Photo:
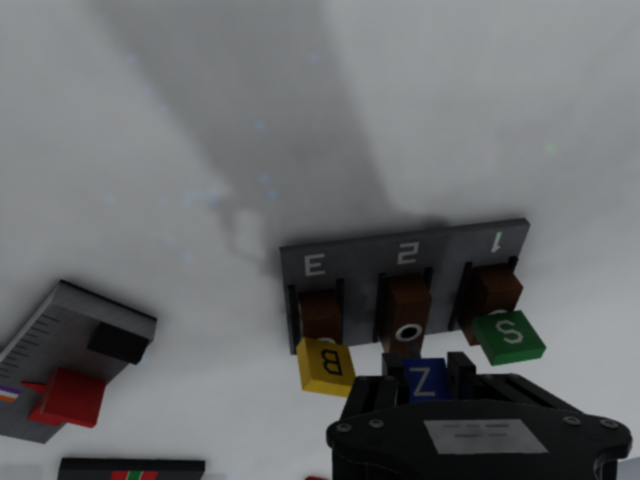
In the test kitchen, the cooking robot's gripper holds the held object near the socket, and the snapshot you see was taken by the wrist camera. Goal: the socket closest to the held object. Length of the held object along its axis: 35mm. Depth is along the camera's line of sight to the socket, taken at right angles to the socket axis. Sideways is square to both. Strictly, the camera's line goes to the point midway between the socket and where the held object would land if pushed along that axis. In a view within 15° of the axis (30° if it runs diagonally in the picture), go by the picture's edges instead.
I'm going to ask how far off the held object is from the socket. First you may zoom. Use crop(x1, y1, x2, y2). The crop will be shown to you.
crop(380, 300, 480, 400)
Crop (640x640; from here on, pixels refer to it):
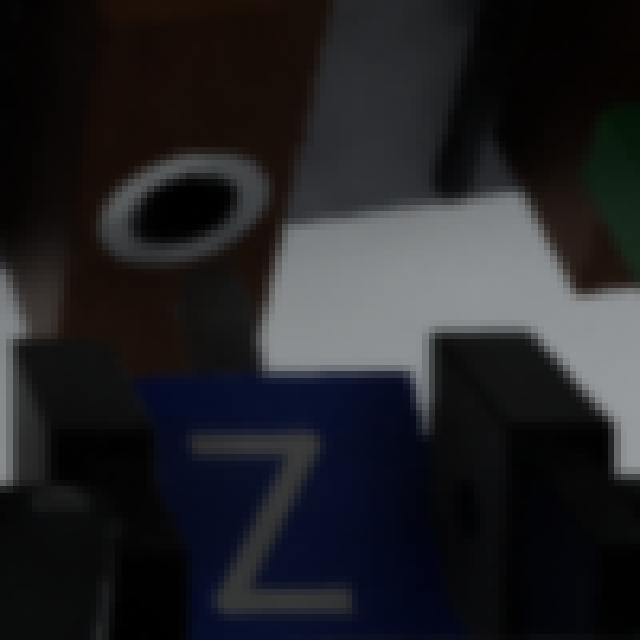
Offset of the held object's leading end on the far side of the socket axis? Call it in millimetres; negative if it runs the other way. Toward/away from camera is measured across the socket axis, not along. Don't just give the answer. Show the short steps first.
Leading end at (207, 275), socket at (184, 209)
Gap along the axis ≈ 5.0 mm
Pushed straight in, it lands at (186, 224)
Its miss has a component of 14.9 px to the far side
Scale that way ≈ 7.21 px/mm
Offset = 14.9 / 7.21 = 2.1 mm
So: 2.1
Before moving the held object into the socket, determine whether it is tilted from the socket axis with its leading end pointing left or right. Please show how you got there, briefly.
Leading end at (207, 275)
20 mm back along its center line: (252, 511)
If it were straight, that would be at (295, 495)
The difference has a component of 46.8 px left
At about 13.59 px/mm, that's 46.8 / 13.59 = 3.4 mm
Its rear end leans asin(3.4 / 20) = 10° that way, so its leading end points right
So: Right
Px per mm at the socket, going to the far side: 7.3
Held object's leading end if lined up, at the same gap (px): (204, 260)
